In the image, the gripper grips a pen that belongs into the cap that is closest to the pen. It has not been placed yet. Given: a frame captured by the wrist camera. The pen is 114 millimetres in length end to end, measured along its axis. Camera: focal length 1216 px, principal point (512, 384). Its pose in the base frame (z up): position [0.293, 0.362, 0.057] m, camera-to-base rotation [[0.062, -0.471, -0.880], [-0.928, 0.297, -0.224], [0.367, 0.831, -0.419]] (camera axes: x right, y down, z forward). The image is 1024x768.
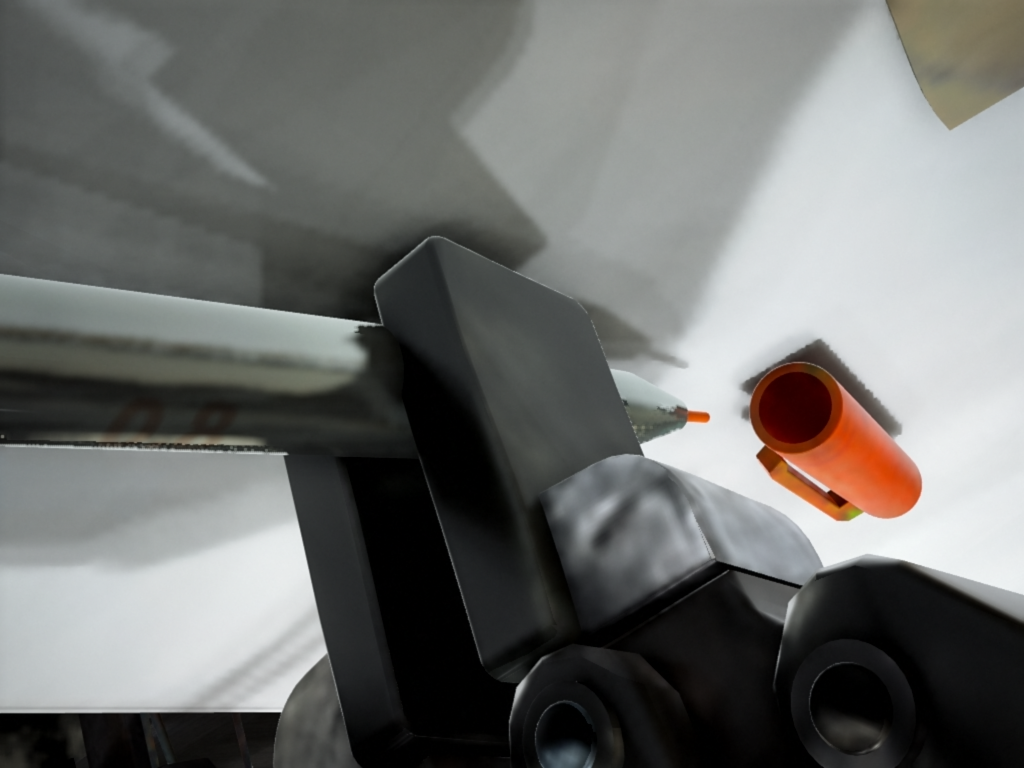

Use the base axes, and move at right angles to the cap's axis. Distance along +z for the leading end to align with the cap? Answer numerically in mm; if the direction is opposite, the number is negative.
-0.5
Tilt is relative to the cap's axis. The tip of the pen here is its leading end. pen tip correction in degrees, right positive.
-9.1
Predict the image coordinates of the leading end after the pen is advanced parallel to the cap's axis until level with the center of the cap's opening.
(742, 442)
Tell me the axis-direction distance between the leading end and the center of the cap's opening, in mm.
14.9 mm
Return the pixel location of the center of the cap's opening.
(794, 407)
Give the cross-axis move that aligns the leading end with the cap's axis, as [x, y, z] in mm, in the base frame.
[4.5, -6.8, -0.5]
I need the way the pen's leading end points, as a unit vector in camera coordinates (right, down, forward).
[0.59, 0.06, 0.80]
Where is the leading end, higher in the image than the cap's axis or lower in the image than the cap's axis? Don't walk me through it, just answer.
lower
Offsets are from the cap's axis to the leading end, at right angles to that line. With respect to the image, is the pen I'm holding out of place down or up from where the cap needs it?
down
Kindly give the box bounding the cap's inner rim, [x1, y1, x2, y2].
[758, 372, 831, 443]
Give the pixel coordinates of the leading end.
(705, 417)
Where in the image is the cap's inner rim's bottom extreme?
(797, 443)
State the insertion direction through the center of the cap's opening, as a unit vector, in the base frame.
[-0.83, -0.55, 0.01]
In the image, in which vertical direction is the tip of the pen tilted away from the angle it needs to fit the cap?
Up
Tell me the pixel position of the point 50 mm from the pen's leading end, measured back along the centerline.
(441, 396)
